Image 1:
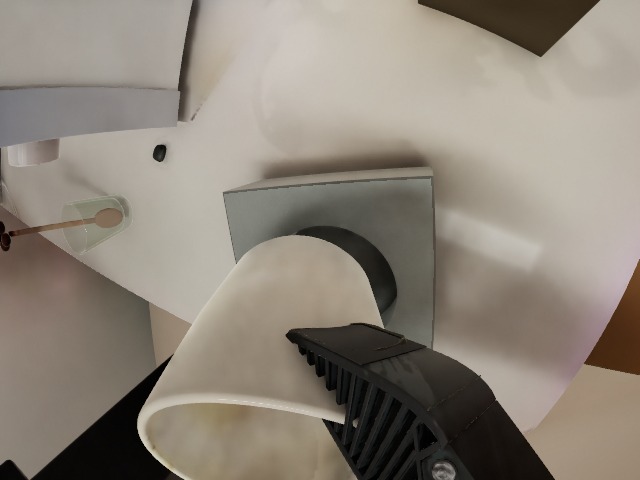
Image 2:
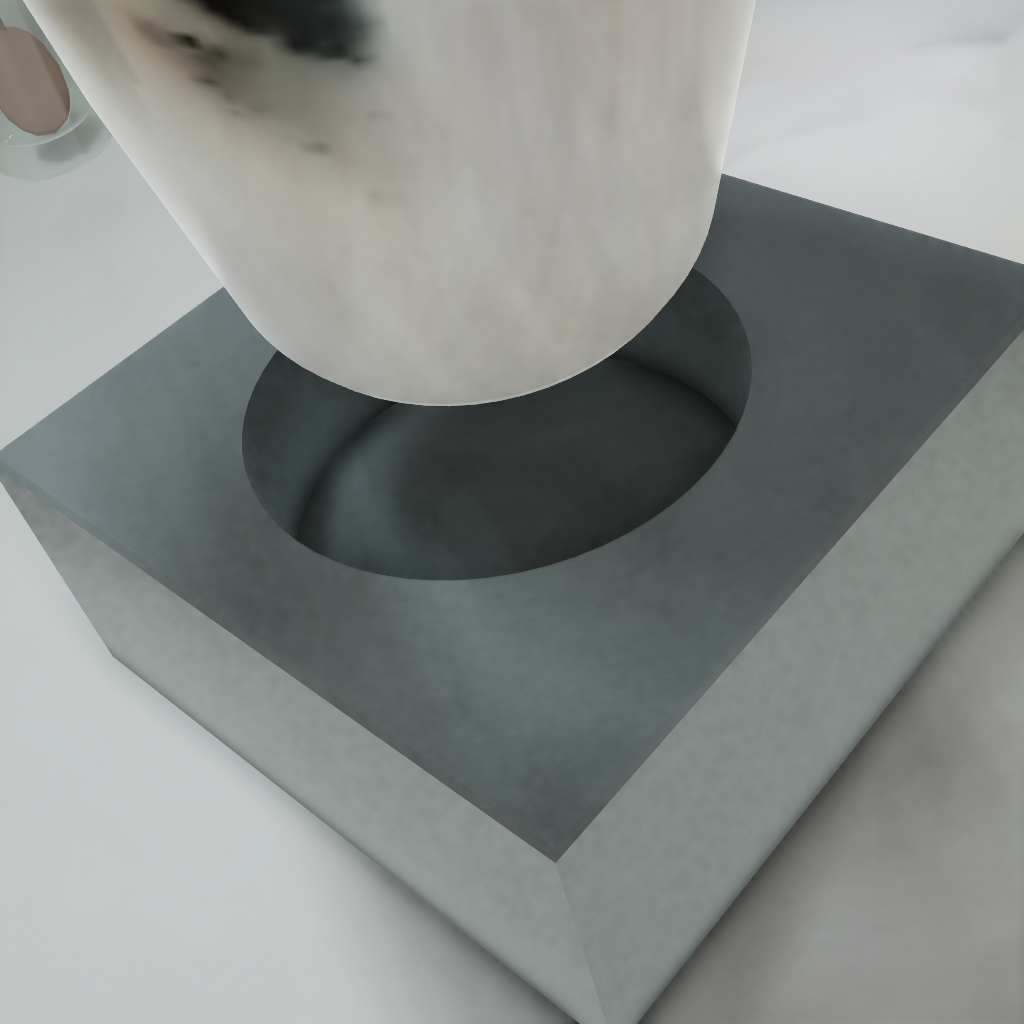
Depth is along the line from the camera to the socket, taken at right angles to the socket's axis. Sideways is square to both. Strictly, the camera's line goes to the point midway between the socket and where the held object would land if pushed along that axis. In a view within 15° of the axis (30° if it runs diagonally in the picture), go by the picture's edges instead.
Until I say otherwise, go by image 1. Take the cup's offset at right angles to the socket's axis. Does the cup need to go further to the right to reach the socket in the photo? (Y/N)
Y

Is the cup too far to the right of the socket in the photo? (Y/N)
N

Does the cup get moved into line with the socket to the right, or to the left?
right

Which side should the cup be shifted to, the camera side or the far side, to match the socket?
The far side, 3 mm.

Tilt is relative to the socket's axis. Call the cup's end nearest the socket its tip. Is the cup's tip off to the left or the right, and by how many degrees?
The left, 17°

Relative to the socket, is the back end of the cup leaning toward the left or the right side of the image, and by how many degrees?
Toward the right side, 17 degrees

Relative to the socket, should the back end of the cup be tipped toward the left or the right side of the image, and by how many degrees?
Toward the left side, 17 degrees
